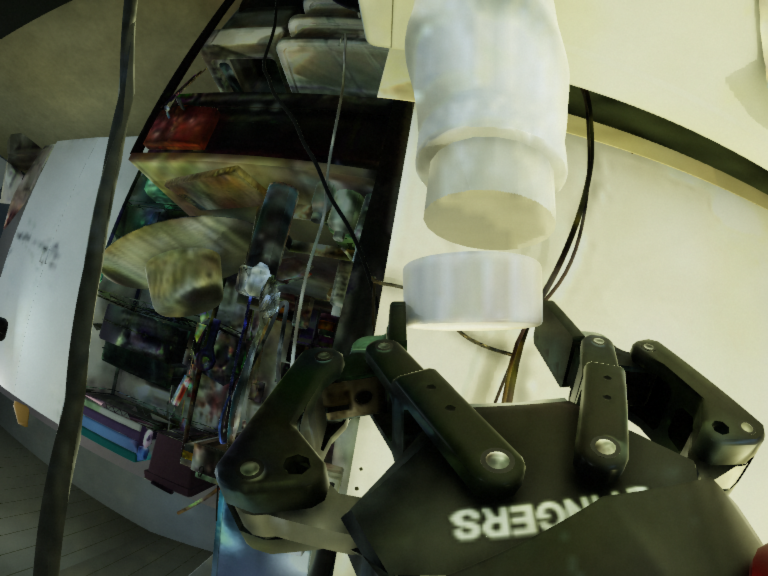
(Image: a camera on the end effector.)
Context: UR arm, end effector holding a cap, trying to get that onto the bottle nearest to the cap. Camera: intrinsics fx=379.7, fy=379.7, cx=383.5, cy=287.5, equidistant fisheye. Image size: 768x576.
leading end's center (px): [472, 267]
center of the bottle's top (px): [489, 224]
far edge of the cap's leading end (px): [471, 279]
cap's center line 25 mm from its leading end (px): [473, 323]
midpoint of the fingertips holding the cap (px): [471, 316]
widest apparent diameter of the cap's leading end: 138 px
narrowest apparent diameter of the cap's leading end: 30 px
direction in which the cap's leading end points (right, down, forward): [0.01, -0.99, 0.16]
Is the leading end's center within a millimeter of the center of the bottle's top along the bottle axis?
no
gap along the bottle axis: 13 mm
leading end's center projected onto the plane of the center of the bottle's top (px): [474, 240]
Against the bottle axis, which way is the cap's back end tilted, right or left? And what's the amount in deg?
right, 6°
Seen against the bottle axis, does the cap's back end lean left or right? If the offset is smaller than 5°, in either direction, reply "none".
right
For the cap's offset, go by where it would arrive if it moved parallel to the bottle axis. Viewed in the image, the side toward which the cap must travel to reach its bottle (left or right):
Right
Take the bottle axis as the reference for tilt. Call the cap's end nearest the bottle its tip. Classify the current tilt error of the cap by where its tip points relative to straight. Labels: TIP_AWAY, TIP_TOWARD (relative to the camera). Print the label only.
TIP_TOWARD
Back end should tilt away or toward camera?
toward
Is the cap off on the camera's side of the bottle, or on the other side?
the other side
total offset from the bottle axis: 18 mm
